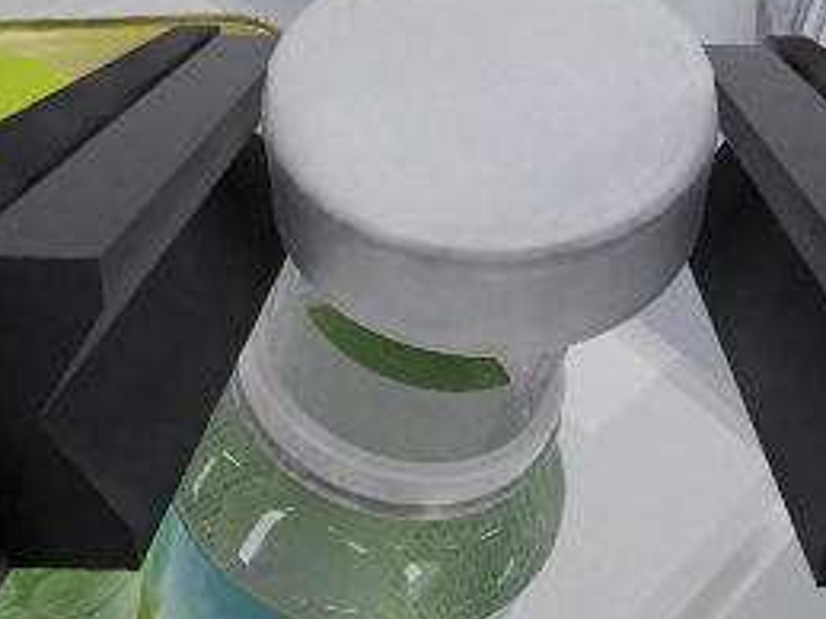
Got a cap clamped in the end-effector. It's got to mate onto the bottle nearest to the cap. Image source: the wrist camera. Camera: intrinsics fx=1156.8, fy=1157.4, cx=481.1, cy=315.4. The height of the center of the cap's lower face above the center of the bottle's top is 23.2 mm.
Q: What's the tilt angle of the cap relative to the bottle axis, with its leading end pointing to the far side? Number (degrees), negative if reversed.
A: 9
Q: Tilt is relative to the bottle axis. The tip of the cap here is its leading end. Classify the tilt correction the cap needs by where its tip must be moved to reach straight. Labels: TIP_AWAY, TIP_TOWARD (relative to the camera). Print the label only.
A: TIP_TOWARD
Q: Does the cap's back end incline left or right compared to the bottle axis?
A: left
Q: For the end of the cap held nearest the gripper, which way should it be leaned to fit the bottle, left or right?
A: right
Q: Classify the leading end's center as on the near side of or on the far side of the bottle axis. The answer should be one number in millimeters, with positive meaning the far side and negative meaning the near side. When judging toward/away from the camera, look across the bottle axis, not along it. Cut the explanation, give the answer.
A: -8.4
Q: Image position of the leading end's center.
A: [488, 182]
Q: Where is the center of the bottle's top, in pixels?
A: [432, 282]
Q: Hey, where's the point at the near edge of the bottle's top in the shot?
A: [391, 393]
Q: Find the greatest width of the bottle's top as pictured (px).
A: 304 px
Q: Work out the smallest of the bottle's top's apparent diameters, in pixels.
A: 213 px
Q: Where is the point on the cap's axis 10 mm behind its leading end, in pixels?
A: [490, 104]
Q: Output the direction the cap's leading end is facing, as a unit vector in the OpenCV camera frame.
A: [-0.01, 0.60, 0.80]
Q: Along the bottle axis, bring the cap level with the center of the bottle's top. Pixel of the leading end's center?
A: [431, 339]
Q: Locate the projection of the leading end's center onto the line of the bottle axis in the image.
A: [486, 125]
